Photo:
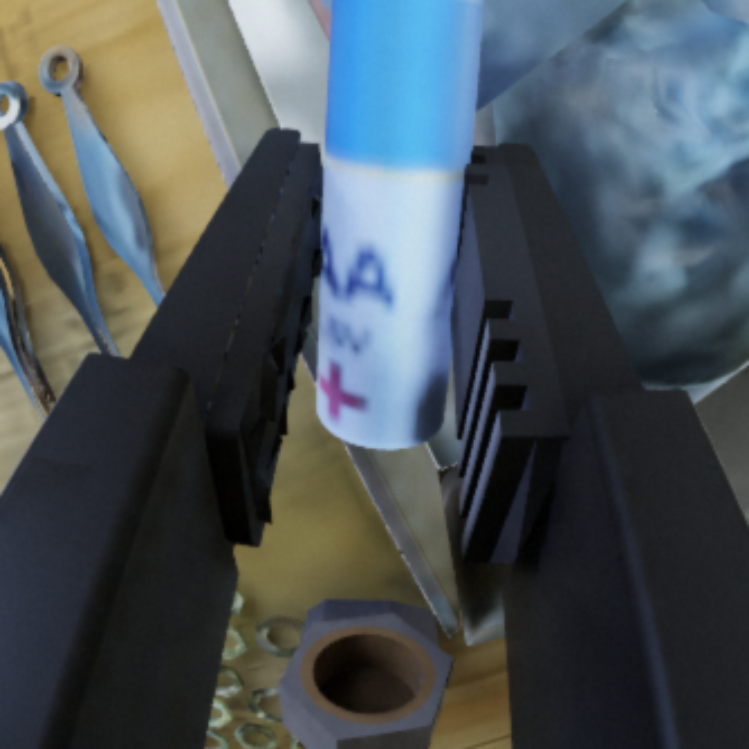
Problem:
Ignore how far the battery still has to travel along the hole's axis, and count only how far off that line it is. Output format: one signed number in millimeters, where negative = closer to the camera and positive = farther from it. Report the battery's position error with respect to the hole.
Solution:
2
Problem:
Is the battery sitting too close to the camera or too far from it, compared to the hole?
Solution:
Too far
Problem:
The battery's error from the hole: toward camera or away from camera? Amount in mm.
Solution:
Away from camera, 2 mm.
